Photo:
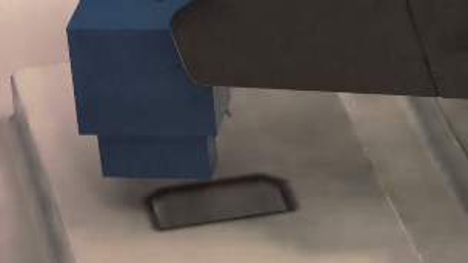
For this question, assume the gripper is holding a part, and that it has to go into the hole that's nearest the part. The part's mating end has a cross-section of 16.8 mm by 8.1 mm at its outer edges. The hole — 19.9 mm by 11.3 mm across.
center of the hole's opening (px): (218, 200)
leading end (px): (161, 166)
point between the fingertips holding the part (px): (173, 39)
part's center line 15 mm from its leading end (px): (152, 77)
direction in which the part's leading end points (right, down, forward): [0.05, 0.86, 0.51]
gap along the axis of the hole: 7.2 mm
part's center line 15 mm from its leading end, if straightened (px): (155, 77)
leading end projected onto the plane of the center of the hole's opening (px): (164, 207)
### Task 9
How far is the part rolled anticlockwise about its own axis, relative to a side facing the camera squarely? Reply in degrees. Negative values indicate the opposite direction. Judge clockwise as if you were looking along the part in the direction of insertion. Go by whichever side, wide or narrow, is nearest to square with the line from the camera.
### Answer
-14
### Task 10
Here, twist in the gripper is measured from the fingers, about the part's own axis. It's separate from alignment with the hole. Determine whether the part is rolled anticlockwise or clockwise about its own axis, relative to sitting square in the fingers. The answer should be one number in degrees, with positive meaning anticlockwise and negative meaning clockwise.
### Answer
-22
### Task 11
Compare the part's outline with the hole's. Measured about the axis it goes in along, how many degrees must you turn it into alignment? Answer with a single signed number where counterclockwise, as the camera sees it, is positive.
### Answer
+21 degrees
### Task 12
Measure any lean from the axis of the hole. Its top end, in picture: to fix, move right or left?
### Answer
right
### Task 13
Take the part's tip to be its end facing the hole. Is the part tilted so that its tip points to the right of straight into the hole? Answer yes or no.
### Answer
yes
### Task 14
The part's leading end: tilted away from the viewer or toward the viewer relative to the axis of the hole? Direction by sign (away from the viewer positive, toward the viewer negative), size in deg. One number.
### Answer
0
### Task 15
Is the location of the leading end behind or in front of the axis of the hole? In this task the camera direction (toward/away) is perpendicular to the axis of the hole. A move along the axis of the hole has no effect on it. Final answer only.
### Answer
in front
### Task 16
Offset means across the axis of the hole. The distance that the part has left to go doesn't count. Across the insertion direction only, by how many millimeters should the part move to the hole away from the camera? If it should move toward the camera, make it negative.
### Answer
+1.2 mm
